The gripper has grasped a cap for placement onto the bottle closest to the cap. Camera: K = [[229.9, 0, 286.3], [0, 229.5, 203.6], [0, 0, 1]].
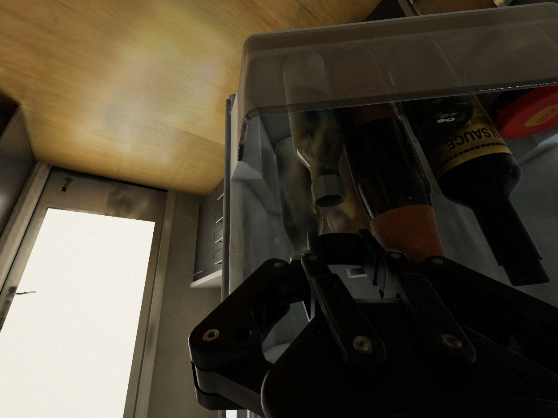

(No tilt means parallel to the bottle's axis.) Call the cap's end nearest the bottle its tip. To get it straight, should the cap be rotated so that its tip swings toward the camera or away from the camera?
Away from the camera
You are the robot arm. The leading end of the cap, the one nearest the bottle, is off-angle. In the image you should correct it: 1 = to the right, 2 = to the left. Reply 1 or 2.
2
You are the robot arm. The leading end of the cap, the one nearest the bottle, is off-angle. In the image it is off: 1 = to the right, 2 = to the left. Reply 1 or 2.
1
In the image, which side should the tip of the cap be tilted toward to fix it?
Left
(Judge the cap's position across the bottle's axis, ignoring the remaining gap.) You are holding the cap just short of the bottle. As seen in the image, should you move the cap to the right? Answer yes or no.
No
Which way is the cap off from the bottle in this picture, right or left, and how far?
Right, 2 mm
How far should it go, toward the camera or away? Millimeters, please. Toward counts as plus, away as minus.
-4 mm
